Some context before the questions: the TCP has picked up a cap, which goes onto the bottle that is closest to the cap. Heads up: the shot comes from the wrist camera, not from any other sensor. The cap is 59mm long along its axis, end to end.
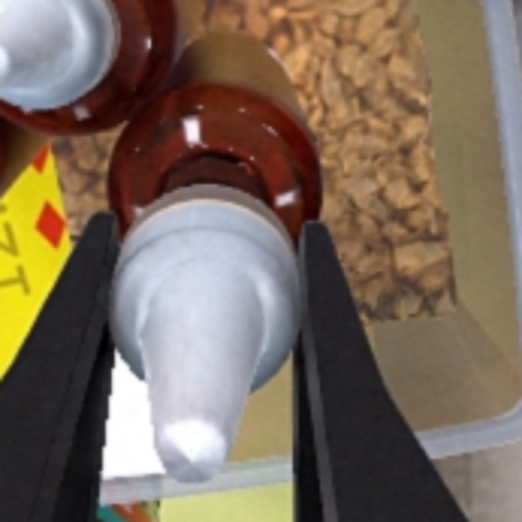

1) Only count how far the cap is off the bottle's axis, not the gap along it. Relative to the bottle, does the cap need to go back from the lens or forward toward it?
Back from the lens, 5.3 mm.
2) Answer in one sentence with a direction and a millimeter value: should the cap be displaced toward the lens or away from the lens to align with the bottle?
It should be displaced 5.3 mm away from the lens.
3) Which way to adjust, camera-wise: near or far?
Far.
